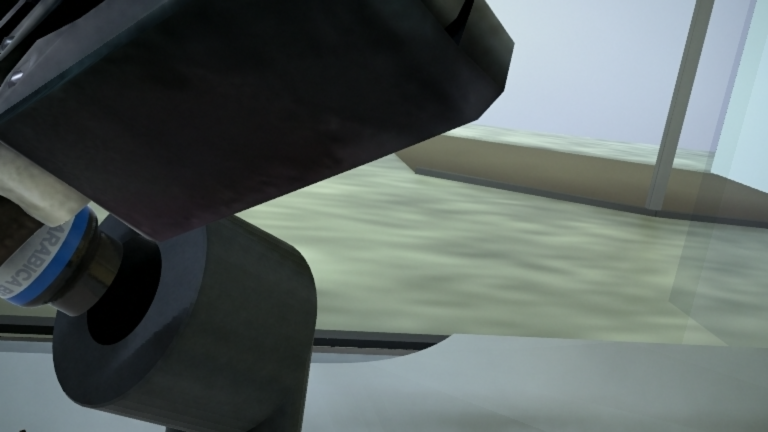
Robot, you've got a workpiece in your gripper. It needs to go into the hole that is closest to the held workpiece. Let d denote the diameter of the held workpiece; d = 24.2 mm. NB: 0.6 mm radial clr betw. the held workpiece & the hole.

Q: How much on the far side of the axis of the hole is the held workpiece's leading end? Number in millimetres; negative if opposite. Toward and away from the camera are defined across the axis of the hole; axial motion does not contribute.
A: -1.9

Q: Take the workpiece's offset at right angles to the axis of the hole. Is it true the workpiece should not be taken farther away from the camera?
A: No
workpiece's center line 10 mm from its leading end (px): (52, 253)
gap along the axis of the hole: 8.5 mm

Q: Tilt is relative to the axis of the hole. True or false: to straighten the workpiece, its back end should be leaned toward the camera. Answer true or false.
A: true

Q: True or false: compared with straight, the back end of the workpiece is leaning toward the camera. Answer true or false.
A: false

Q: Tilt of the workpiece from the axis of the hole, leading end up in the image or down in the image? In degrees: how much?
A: down, 8 degrees

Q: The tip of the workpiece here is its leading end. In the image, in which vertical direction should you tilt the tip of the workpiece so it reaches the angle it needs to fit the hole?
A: Up
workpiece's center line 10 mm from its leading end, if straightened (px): (51, 261)
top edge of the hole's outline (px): (147, 236)
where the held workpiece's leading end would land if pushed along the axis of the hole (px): (127, 290)
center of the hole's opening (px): (123, 288)
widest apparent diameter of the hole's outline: 118 px
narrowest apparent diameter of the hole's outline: 61 px
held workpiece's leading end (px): (94, 277)
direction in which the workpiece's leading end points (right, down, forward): [0.61, 0.53, 0.59]
